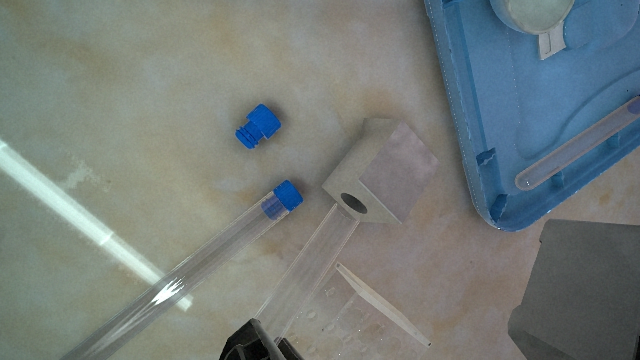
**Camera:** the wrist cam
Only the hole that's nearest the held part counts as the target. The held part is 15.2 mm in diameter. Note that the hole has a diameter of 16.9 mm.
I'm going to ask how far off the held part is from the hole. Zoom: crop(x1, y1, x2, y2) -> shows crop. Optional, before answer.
crop(270, 140, 440, 310)
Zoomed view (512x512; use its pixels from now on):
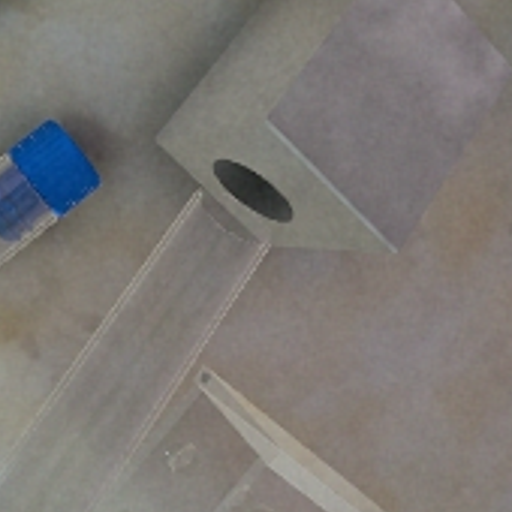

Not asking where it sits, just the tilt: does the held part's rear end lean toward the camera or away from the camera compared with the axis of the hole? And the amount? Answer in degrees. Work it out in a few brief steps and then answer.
If it were straight, the held part would be seen about 72° from end-on
It's seen about 69° from end-on
Its rear end leans 72 - 69 = 3° toward the camera, so its leading end points away from the camera
Answer: 3 deg toward

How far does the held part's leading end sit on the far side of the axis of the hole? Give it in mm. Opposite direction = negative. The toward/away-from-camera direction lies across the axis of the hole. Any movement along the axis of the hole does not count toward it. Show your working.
Leading end at [233, 218], hole at [252, 191]
Gap along the axis ≈ 7.9 mm
Pushed straight in, it lands at [259, 181]
Its miss has a component of 11.7 px toward the camera
Scale that way ≈ 2.03 px/mm
Offset = 11.7 / 2.03 = 5.8 mm
Answer: -5.8
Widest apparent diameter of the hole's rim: 97 px
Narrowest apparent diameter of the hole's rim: 33 px
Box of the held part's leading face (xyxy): [195, 188, 272, 247]
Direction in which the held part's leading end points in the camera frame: [0.57, -0.73, 0.39]
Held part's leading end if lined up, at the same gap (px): [226, 226]
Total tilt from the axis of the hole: 3 deg
